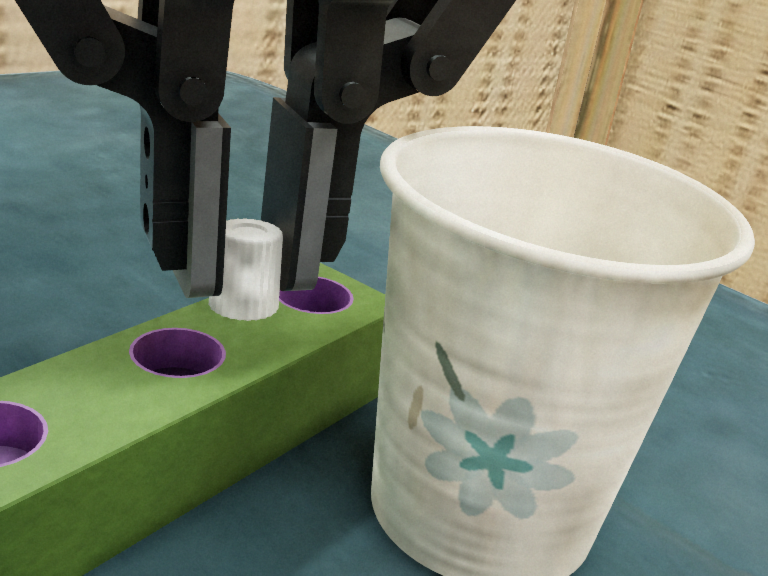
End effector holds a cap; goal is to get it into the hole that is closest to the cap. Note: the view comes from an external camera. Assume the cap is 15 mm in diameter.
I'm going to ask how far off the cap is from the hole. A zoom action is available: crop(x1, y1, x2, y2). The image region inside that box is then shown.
crop(80, 170, 480, 570)
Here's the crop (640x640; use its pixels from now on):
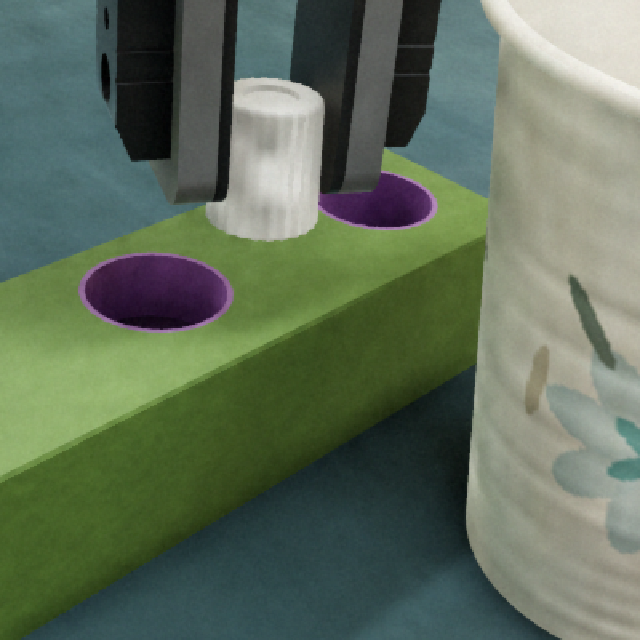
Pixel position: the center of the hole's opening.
[156, 290]
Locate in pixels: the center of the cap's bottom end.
[261, 218]
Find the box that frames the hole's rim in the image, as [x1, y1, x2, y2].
[84, 255, 227, 329]
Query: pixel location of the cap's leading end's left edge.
[205, 214]
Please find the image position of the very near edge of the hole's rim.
[151, 329]
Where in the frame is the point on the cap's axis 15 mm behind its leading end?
[269, 115]
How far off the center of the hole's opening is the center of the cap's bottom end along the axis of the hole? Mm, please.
17 mm
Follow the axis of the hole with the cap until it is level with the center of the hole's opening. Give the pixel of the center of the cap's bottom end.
[250, 325]
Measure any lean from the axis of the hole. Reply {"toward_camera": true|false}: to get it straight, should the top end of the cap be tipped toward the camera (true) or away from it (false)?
{"toward_camera": true}
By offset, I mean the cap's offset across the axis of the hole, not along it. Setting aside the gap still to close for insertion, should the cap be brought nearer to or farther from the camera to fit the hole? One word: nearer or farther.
farther
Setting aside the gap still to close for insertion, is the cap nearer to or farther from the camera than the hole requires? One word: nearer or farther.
nearer
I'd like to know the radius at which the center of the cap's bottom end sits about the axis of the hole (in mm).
16 mm
